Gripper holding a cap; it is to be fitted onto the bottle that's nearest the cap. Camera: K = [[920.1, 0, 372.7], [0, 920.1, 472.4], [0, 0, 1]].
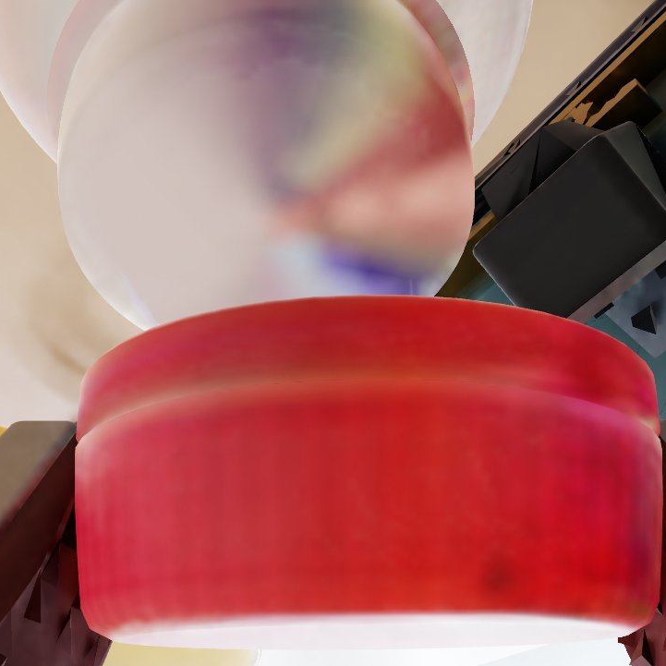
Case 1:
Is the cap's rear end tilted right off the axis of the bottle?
No
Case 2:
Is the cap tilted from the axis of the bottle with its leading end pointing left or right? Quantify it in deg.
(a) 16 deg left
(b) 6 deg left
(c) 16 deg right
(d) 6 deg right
d
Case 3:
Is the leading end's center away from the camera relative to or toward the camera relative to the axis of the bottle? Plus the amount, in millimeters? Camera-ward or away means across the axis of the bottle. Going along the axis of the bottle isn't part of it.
0 mm
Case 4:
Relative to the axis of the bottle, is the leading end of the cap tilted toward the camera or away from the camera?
Toward
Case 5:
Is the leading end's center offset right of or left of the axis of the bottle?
Right
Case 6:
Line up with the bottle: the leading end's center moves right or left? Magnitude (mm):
Left, 6 mm
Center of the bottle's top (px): (273, 225)
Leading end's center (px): (368, 406)
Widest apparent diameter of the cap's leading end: 573 px
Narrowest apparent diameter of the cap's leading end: 177 px
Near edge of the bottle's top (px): (244, 23)
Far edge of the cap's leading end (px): (374, 469)
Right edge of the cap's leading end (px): (641, 404)
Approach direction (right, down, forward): [-0.11, -0.81, 0.57]
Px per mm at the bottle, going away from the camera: 9.2
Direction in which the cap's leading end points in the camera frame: [-0.01, -0.97, 0.23]
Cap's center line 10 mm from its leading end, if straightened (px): (383, 518)
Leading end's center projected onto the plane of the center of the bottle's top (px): (343, 222)
